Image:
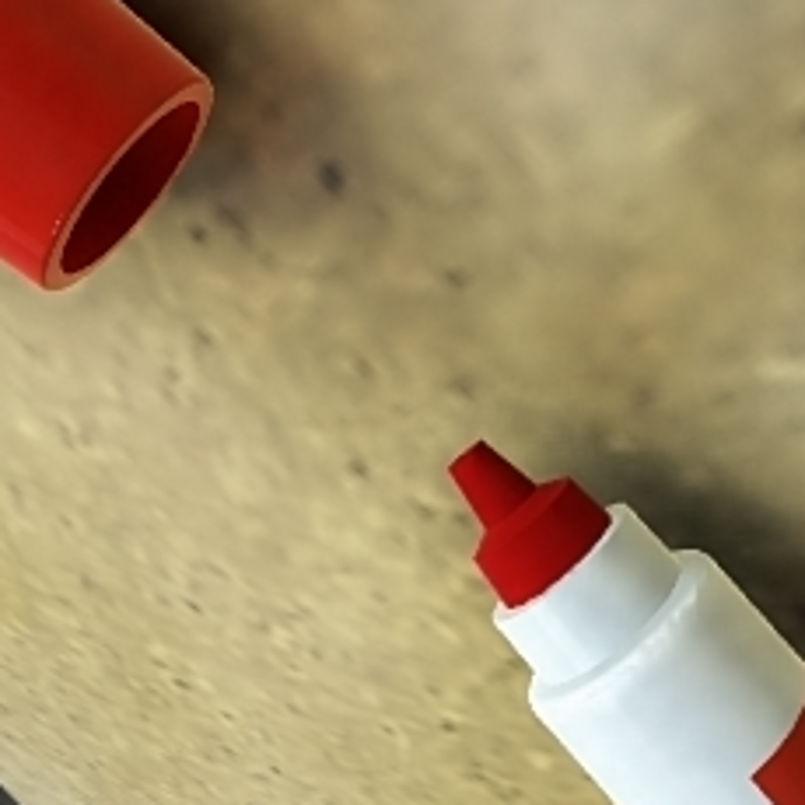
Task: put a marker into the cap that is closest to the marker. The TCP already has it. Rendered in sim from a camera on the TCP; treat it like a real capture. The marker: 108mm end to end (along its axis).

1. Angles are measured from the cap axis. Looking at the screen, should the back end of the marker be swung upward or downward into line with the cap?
upward

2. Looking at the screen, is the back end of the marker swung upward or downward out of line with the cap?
downward

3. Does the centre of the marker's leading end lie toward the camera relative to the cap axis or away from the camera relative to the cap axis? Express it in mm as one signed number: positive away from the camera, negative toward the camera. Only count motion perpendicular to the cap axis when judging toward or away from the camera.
+3

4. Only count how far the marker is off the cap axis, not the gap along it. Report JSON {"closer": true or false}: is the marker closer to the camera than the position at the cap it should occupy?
{"closer": false}

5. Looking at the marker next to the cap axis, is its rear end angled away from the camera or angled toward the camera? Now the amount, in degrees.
toward, 6.7 degrees

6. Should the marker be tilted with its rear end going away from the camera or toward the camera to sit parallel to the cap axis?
away

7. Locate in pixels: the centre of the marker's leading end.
(464, 454)

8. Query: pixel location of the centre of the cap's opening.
(132, 189)

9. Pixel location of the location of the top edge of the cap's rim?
(198, 104)

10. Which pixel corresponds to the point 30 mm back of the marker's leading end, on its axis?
(743, 771)

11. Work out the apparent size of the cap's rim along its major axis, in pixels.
215 px

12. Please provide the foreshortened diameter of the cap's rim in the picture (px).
54 px

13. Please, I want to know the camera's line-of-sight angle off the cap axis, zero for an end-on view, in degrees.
76.8 degrees

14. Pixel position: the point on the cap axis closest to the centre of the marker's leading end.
(473, 454)

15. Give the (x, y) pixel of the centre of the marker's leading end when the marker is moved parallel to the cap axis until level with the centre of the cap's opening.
(137, 200)
